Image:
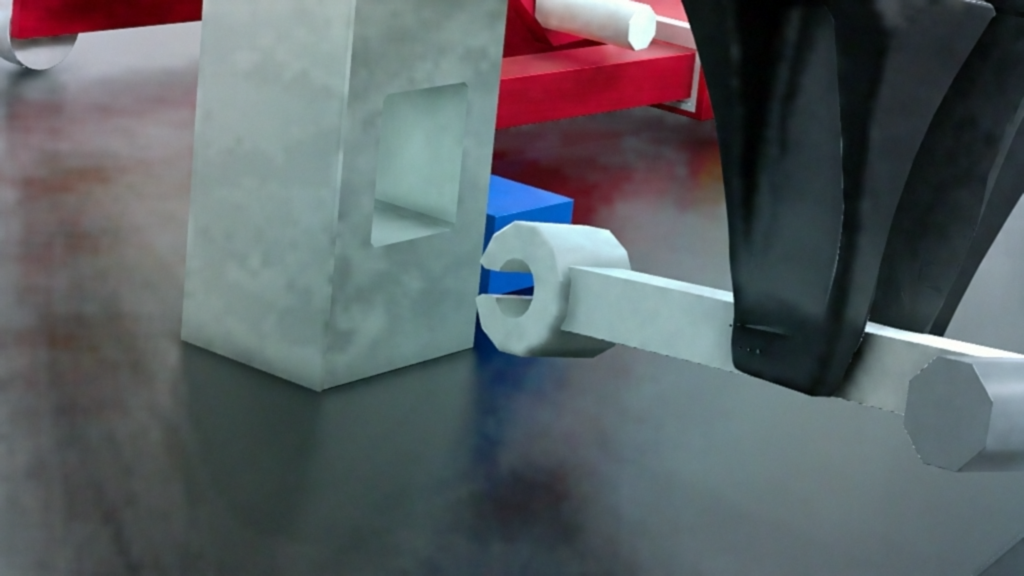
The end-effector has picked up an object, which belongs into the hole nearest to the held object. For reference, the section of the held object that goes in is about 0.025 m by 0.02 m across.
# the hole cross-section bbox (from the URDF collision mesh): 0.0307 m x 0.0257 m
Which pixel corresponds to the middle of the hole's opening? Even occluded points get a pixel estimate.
(420, 163)

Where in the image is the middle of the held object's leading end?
(514, 281)

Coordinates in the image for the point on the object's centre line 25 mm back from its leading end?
(598, 300)

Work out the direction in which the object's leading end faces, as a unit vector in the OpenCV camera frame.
[-0.63, -0.15, 0.76]

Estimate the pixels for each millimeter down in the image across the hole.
5.1

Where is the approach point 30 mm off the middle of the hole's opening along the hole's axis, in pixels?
(539, 199)

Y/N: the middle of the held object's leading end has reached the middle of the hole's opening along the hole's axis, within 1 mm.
No

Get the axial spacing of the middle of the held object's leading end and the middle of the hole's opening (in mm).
22.5

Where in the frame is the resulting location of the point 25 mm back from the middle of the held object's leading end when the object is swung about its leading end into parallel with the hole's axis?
(616, 314)

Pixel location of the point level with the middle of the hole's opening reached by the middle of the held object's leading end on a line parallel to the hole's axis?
(427, 252)

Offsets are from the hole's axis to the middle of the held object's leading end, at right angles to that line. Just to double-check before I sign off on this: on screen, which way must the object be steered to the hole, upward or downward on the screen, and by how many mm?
Upward, 16.4 mm

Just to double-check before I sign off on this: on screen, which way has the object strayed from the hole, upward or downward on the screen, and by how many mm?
Downward, 16.4 mm

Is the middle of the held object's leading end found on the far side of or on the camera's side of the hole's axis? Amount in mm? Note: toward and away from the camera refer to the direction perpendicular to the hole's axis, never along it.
10.8 mm to the far side

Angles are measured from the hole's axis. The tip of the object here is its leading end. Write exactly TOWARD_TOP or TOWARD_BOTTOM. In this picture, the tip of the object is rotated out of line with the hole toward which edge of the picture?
TOWARD_BOTTOM

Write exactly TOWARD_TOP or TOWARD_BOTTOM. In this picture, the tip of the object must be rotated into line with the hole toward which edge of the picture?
TOWARD_TOP

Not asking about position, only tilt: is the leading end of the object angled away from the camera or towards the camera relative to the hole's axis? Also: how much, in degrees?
14° away

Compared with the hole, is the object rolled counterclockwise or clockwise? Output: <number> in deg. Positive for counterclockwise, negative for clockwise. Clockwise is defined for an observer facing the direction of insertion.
-9
